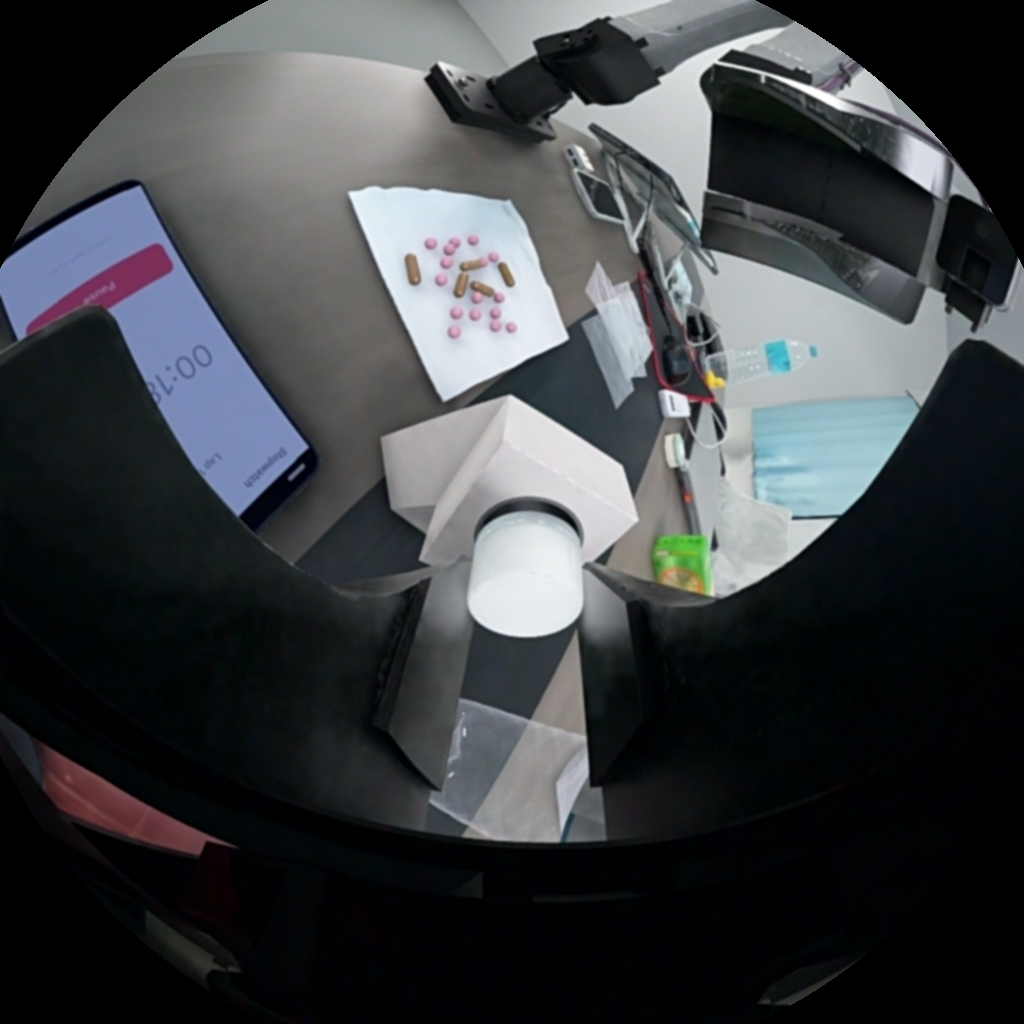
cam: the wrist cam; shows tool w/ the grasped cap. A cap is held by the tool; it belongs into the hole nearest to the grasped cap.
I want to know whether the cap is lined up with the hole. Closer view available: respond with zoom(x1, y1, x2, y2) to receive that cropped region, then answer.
zoom(430, 430, 620, 620)
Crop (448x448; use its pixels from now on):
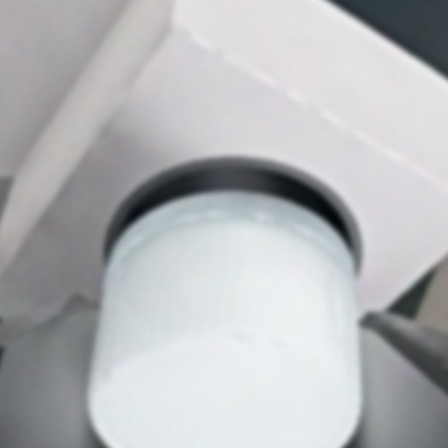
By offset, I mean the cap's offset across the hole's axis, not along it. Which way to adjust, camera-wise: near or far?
Far.
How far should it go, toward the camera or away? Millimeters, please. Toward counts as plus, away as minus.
-3.4 mm
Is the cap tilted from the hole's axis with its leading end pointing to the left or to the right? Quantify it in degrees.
0°
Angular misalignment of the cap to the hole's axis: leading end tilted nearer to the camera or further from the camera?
nearer
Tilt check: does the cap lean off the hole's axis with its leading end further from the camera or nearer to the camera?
nearer
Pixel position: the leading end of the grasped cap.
[230, 286]
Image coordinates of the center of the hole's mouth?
[232, 260]
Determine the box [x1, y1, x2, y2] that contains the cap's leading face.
[105, 192, 355, 364]
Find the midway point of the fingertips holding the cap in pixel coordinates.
[226, 299]
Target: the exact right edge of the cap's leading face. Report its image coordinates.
[356, 290]
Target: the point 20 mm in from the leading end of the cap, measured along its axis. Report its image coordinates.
[224, 416]
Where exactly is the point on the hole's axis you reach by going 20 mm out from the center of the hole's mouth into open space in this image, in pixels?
[228, 374]
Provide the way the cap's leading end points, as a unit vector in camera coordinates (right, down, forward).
[0.06, -0.66, 0.75]
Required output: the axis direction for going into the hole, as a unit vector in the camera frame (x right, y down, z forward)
[0.06, -0.64, 0.77]
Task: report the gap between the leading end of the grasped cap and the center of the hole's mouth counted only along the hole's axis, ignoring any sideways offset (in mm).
8.3 mm
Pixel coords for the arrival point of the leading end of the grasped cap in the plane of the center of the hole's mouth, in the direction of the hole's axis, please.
[231, 242]
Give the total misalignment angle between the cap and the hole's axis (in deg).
2°
